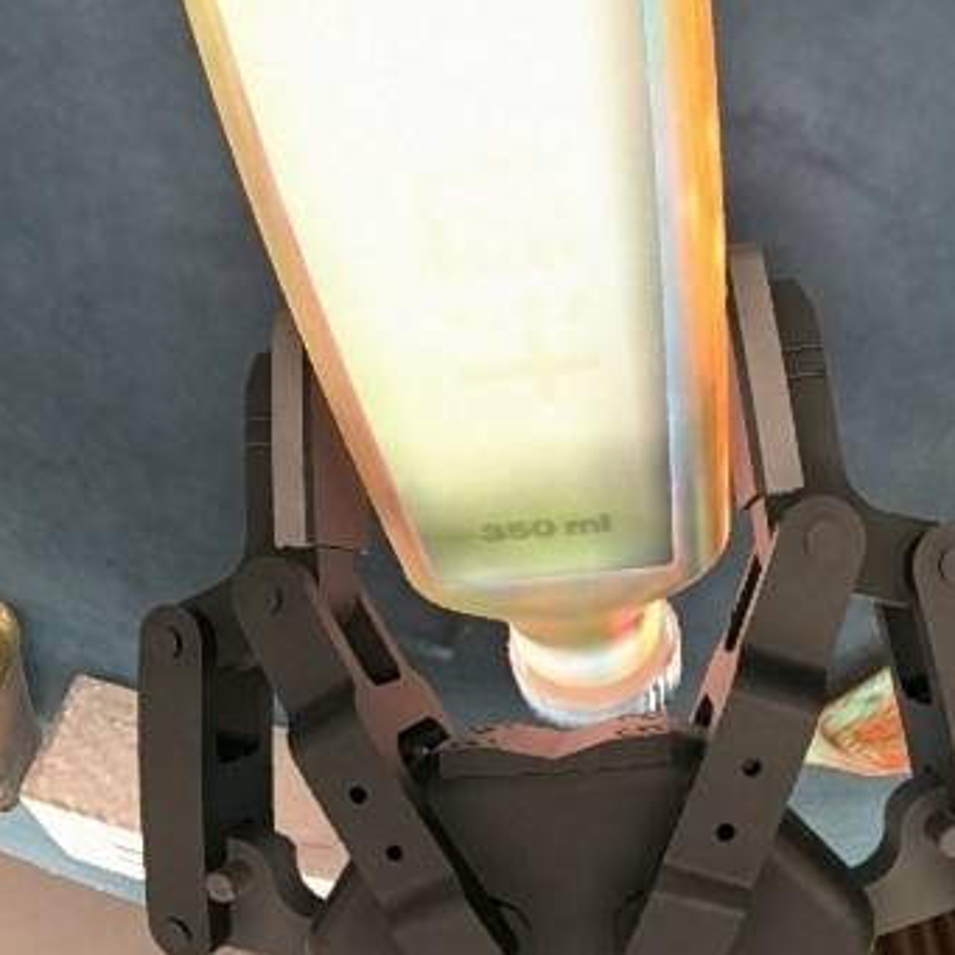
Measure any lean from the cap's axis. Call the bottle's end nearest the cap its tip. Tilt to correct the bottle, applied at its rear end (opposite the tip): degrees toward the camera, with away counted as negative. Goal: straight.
-3°
